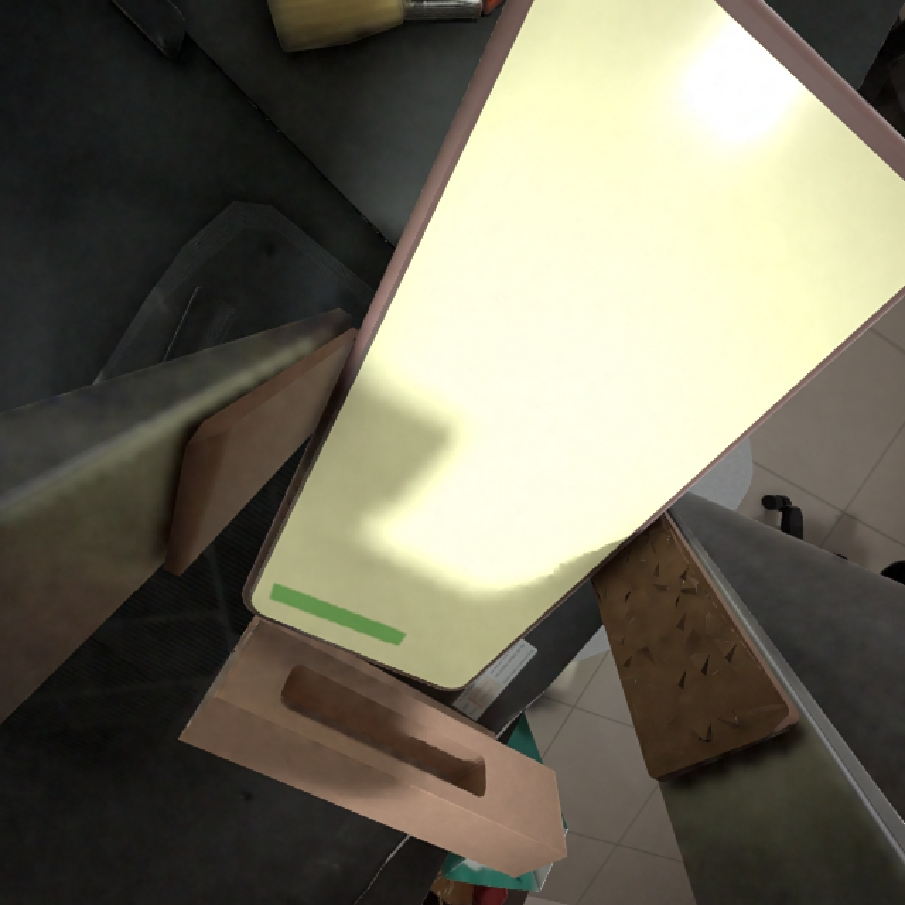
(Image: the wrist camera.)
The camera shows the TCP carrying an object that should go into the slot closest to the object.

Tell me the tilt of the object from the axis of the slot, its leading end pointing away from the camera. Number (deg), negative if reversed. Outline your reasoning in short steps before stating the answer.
Leading end at (355, 644)
50 mm back along its center line: (428, 548)
If it were straight, that would be at (448, 553)
The difference has a component of 11.7 px toward the camera
At about 2.19 px/mm, that's 11.7 / 2.19 = 5.3 mm
Its tail end leans asin(5.3 / 50) = 6° that way, so its leading end points away from the camera
So: +6

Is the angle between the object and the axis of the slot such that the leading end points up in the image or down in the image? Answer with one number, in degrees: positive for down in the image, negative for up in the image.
+5

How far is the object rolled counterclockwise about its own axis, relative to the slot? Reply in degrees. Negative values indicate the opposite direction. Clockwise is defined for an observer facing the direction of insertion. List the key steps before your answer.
Across its leading end, its midline runs from (253, 603) to (446, 682)
Matched to the slot, that would run from (254, 601) to (446, 683)
So it's rolled about 1° counterclockwise
So: +1

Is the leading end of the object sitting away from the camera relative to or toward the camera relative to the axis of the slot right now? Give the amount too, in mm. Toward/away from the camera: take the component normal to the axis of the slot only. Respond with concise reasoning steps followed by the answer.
Leading end at (355, 644), slot at (393, 732)
Gap along the axis ≈ 17.5 mm
Pushed straight in, it lands at (328, 670)
Its miss has a component of 24.9 px toward the camera
Scale that way ≈ 2.73 px/mm
Offset = 24.9 / 2.73 = 9.1 mm
So: toward, 9.1 mm

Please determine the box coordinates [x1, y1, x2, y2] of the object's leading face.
[250, 595, 447, 691]

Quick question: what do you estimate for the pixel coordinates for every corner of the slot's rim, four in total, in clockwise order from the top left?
(294, 661), (485, 756), (486, 800), (275, 703)

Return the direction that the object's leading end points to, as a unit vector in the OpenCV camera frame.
[-0.50, 0.74, 0.45]

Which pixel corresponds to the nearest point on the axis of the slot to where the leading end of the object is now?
(423, 710)
